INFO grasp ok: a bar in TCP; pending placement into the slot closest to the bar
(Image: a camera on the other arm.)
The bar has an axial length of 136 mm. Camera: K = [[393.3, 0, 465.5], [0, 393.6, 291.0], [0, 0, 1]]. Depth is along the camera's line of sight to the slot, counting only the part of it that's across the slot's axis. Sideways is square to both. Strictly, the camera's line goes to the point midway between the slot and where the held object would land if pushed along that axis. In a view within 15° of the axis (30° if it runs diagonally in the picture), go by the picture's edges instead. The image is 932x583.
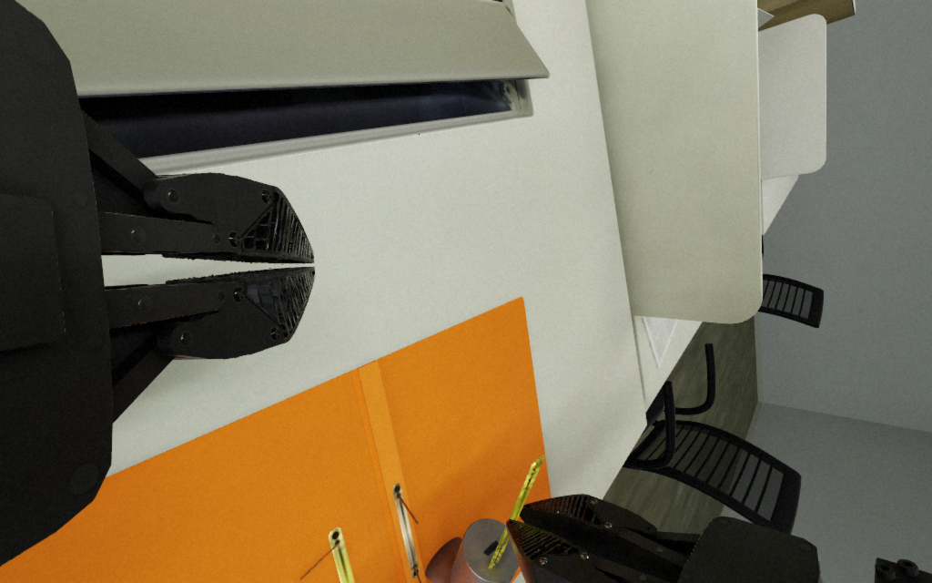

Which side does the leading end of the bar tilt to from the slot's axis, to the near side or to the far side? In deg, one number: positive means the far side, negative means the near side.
-1

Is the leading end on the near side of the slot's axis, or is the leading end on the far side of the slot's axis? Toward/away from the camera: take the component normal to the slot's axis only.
near side

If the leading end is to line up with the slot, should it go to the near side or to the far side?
far side

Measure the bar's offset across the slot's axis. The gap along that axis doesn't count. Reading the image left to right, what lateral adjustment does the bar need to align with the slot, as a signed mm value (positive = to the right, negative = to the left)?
-7.3 mm

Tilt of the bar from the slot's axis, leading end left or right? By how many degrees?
right, 1°

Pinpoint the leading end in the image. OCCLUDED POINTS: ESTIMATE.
(494, 564)

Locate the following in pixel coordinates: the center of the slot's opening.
(491, 548)

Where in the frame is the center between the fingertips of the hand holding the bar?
(514, 519)

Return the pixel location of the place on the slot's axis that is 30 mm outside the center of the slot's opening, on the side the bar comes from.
(499, 529)

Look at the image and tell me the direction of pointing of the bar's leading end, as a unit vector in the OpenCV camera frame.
[-0.19, 0.85, 0.48]

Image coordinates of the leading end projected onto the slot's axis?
(491, 547)

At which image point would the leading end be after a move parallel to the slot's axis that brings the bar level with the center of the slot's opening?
(494, 565)
